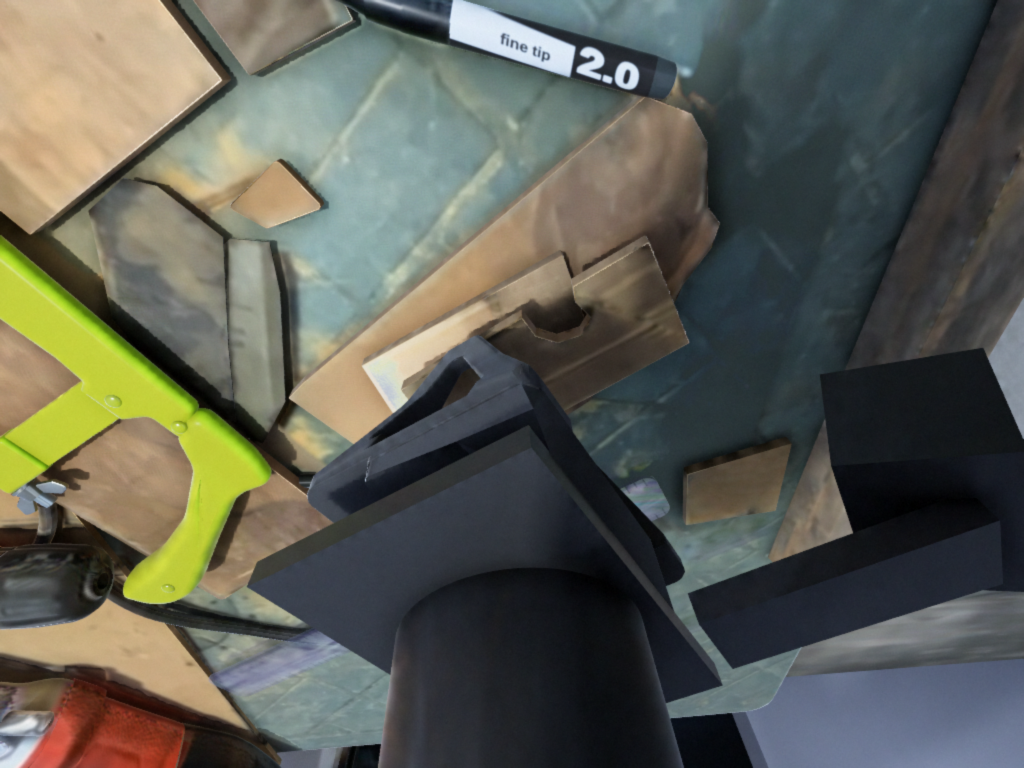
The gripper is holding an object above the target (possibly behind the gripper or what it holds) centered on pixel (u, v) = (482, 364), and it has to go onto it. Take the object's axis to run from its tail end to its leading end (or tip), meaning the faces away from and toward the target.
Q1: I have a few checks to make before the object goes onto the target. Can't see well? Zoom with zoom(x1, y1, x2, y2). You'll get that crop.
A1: zoom(380, 10, 960, 590)
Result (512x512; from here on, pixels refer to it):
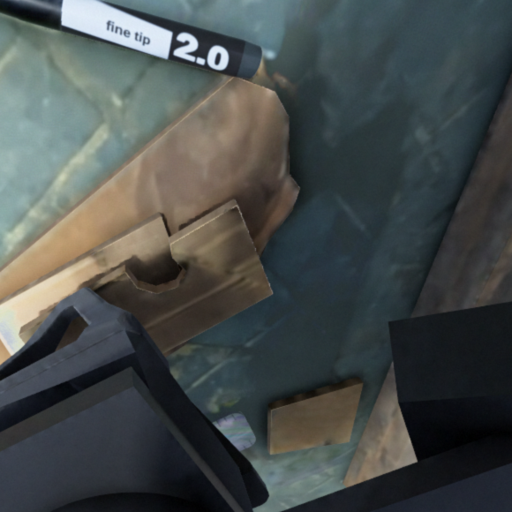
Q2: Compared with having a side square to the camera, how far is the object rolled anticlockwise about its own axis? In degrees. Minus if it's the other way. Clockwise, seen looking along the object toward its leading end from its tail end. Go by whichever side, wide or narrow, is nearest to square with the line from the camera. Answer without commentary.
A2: 17
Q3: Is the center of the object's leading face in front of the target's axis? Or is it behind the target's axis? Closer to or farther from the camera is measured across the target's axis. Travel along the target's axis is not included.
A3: in front
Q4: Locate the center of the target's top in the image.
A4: (90, 312)
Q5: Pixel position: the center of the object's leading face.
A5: (142, 308)
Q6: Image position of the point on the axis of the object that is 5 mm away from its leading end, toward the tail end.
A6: (144, 313)
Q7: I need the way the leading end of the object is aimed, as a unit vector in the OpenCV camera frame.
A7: [-0.09, -0.55, 0.83]
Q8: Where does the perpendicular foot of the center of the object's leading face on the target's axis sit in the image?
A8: (91, 332)
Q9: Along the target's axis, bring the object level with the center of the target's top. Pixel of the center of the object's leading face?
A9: (138, 289)
